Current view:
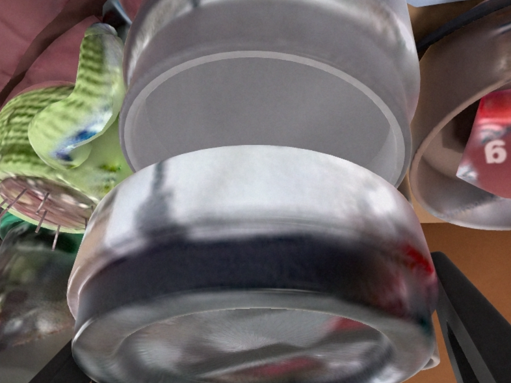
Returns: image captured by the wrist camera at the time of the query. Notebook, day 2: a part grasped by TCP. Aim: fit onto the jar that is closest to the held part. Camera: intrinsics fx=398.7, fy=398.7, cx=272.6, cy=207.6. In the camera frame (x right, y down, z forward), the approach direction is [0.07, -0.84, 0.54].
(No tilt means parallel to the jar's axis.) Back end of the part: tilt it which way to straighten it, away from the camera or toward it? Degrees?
Away from the camera, 7°
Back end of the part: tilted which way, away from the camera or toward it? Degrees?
Toward the camera, 7°
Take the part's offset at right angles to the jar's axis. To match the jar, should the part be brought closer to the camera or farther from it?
Closer
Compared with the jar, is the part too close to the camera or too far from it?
Too far
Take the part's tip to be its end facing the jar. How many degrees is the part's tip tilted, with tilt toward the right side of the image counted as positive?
-5°
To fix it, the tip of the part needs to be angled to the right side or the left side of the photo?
It needs to be angled to the right side.
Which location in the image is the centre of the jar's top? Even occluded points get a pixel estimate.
[263, 168]
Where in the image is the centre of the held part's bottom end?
[256, 263]
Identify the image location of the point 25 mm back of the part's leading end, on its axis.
[256, 357]
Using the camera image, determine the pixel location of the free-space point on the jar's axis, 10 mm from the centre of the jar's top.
[260, 197]
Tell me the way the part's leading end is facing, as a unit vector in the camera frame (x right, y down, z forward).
[-0.03, -0.77, 0.64]
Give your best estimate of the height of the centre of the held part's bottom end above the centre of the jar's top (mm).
25.8 mm
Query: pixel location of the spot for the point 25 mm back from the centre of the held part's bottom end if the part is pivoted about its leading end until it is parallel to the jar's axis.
[247, 361]
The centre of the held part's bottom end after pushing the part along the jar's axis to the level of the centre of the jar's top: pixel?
[264, 185]
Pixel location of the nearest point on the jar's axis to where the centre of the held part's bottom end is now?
[255, 249]
